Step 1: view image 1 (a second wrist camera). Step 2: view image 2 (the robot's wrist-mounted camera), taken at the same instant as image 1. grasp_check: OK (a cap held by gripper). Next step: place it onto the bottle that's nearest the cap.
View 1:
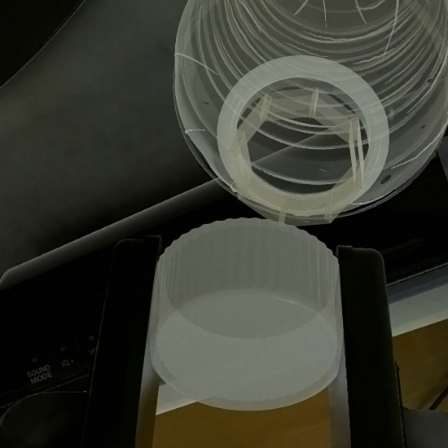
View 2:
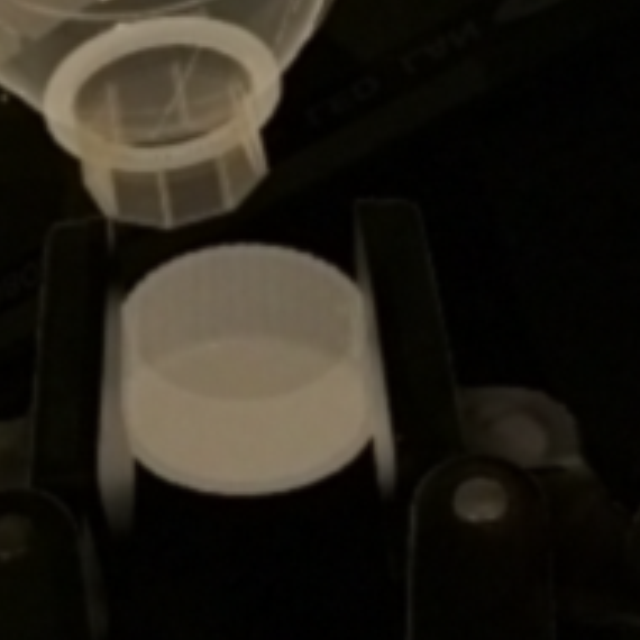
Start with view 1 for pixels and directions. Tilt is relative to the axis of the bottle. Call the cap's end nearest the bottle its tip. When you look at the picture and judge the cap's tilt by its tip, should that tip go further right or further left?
The tip should go further right.

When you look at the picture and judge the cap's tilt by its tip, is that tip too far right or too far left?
The tip is too far left.

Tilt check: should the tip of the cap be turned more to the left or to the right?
right

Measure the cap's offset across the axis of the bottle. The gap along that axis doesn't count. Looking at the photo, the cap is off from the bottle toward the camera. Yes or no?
No

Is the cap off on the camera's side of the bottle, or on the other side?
the other side

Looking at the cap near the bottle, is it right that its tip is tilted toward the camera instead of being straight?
Yes

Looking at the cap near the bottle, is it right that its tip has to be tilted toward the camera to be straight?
No

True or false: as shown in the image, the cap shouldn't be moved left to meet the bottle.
True
